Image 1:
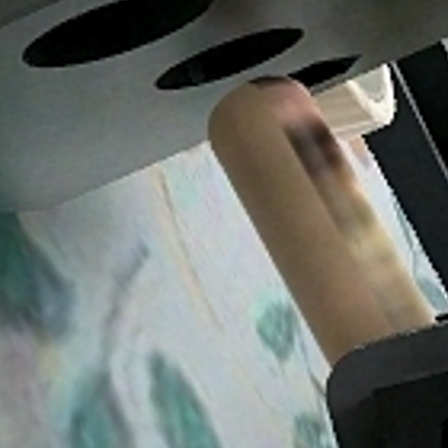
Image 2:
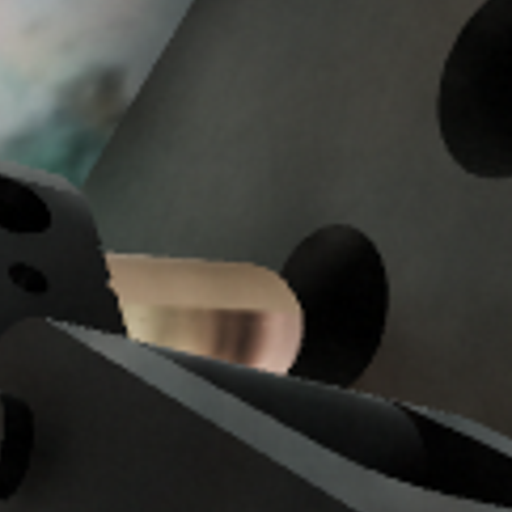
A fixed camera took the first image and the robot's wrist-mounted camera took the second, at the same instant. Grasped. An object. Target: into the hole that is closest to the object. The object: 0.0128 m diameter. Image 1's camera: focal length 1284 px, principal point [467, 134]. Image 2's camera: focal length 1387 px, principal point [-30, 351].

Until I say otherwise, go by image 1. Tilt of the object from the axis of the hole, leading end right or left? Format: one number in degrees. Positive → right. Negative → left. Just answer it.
-7

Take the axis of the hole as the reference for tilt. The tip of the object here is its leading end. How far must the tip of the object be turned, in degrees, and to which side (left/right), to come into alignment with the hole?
7 degrees, right

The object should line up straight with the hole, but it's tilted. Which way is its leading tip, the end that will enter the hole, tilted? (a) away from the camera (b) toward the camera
a

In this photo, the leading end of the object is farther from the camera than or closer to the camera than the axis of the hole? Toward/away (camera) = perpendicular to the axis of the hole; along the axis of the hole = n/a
farther

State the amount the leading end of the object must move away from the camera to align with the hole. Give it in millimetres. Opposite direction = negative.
-4.5
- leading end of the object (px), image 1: [243, 88]
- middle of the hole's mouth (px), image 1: [230, 59]
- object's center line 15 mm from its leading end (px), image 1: [306, 203]
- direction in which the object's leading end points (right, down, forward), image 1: [-0.49, -0.86, 0.12]
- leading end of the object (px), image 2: [275, 330]
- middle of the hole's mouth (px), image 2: [325, 311]
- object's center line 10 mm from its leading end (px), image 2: [199, 326]
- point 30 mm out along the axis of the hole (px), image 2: [64, 266]
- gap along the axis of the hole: 2.8 mm
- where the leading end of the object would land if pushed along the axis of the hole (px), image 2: [297, 333]
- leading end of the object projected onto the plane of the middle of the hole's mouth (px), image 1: [234, 66]

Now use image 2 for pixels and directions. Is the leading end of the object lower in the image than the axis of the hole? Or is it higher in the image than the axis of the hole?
lower

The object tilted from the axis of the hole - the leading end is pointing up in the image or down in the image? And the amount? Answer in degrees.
5° up

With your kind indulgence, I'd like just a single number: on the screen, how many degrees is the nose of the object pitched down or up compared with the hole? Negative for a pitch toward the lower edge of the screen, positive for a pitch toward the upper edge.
+5°
